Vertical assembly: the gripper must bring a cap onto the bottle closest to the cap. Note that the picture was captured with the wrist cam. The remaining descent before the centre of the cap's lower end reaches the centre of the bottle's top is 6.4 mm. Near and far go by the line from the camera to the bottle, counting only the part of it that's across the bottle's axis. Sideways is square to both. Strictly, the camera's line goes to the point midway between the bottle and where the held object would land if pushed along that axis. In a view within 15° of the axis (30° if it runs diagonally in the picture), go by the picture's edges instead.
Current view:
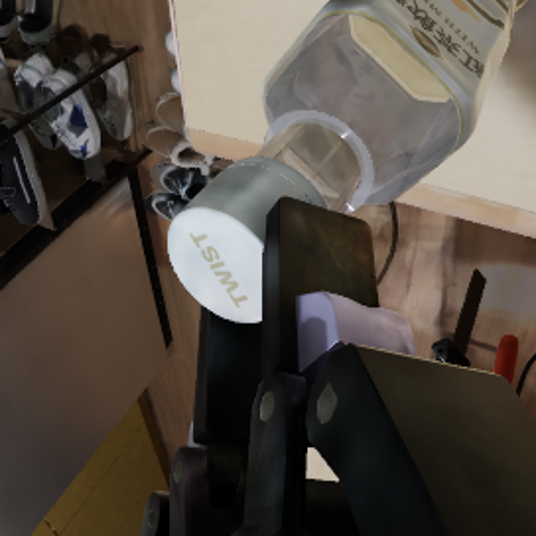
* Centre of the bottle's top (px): (282, 207)
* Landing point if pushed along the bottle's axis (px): (284, 203)
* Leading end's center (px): (272, 218)
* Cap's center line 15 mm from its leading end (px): (237, 253)

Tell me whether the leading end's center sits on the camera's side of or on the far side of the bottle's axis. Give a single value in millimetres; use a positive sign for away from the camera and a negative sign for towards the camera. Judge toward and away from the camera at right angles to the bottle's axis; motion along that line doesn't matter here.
-2

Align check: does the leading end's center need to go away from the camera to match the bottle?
Yes
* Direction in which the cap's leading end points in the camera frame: [0.51, -0.50, 0.70]

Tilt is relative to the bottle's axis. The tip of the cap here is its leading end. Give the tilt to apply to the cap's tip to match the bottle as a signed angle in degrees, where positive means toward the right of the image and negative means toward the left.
-5°

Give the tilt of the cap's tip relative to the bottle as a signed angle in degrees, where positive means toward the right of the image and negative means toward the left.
+5°
